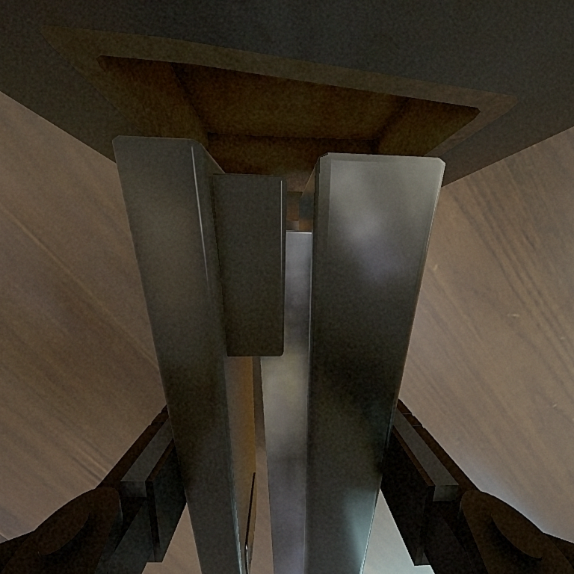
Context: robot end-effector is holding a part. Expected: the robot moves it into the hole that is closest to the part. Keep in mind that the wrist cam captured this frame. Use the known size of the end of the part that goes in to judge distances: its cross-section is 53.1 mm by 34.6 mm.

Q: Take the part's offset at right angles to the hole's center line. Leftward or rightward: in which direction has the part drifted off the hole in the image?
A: Leftward
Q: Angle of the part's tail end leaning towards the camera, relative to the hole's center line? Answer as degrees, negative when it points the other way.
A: -7
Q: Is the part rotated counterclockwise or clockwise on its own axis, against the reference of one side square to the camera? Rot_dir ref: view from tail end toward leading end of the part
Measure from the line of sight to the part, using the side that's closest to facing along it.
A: clockwise
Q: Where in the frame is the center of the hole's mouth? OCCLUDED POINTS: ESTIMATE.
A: [297, 160]
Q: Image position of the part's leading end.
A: [288, 181]
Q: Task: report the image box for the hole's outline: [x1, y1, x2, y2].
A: [88, 54, 508, 196]
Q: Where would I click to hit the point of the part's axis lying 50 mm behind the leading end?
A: [284, 357]
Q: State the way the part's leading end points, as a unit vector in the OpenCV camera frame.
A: [0.02, -0.97, -0.26]
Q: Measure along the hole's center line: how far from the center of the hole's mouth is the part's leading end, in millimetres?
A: 5 mm
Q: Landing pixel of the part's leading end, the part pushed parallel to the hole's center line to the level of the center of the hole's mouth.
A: [288, 160]
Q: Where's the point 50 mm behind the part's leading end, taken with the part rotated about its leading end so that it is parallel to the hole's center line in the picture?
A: [284, 370]
